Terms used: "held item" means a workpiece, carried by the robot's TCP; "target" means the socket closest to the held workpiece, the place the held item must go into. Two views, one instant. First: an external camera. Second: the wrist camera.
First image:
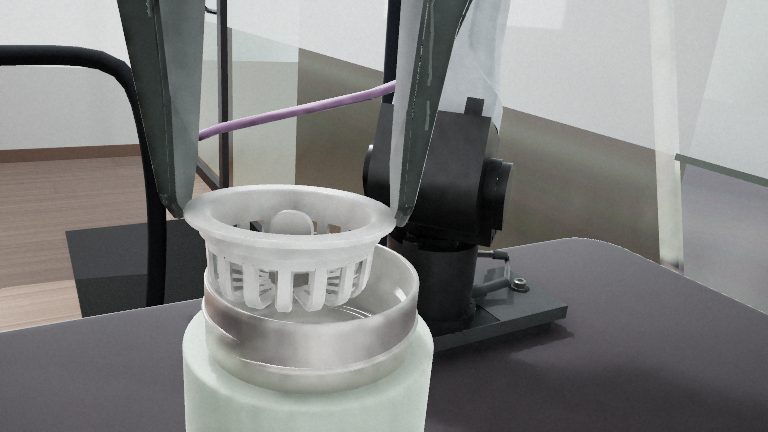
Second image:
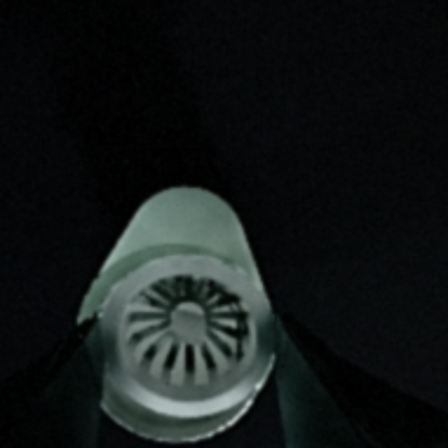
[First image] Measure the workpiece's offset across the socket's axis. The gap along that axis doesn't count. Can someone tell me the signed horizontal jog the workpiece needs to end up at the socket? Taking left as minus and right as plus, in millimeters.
+5.3 mm

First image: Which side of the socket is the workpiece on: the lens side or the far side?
the lens side

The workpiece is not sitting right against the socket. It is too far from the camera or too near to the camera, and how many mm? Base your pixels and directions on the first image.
Too near to the camera, by 15.1 mm.

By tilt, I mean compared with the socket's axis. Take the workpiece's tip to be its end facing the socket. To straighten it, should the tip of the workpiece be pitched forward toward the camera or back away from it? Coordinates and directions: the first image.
The tip should be pitched back away from the camera.

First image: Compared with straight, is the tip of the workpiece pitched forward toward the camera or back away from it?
The tip is pitched forward toward the camera.
